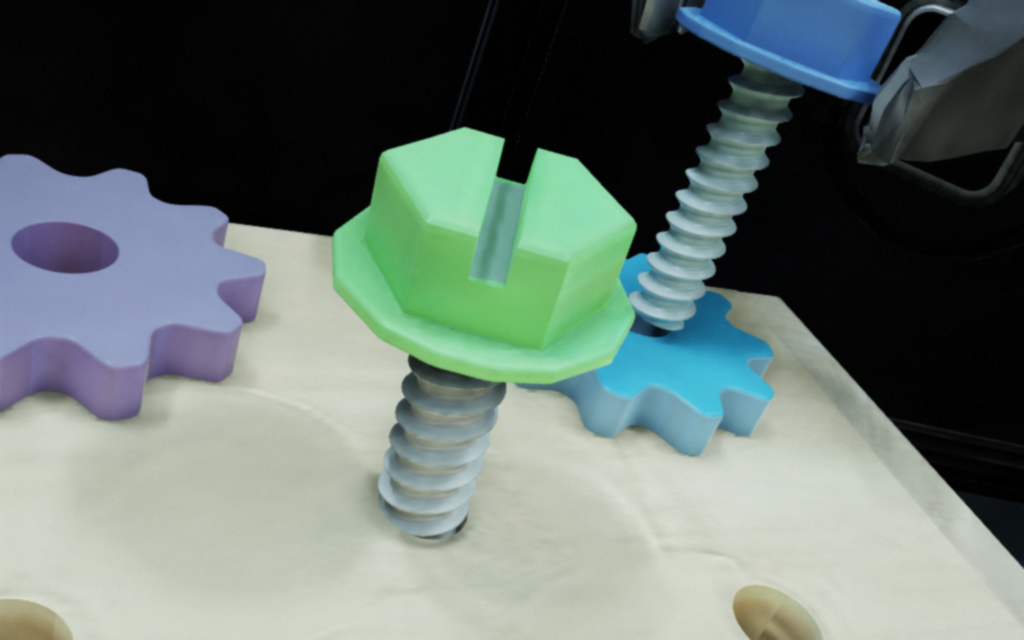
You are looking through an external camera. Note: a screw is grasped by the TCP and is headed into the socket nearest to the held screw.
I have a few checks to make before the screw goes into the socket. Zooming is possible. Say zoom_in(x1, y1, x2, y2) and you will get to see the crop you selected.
zoom_in(550, 10, 890, 350)
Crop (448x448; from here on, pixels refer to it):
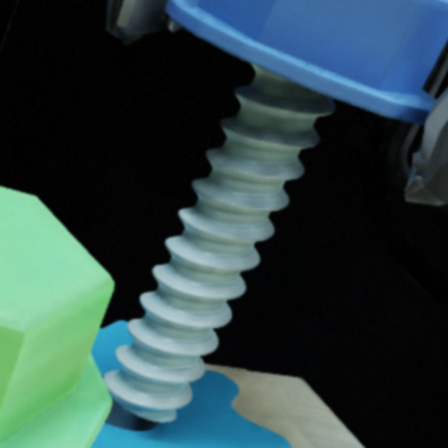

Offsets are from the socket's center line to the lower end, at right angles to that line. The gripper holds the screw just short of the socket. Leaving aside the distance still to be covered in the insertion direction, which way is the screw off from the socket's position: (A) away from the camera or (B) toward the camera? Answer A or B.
B

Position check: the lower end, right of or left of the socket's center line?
right

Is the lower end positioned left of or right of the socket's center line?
right

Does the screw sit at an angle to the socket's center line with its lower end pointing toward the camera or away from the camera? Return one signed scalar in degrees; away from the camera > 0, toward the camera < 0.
-4.1

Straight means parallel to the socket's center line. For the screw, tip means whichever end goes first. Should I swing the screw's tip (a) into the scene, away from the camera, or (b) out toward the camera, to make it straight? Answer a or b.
a

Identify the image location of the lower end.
(136, 402)

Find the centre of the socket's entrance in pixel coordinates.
(113, 400)

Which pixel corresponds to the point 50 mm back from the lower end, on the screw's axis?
(309, 38)

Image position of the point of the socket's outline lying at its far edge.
(123, 381)

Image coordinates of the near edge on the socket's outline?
(103, 421)

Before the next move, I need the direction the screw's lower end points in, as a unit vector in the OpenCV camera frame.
[-0.33, 0.84, 0.43]

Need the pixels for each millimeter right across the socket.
7.5

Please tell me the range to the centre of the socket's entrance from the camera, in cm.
17.0 cm

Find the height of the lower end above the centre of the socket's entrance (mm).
1.6 mm

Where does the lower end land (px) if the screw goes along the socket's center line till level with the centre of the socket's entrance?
(131, 412)

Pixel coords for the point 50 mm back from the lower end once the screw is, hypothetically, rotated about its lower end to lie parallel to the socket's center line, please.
(306, 41)
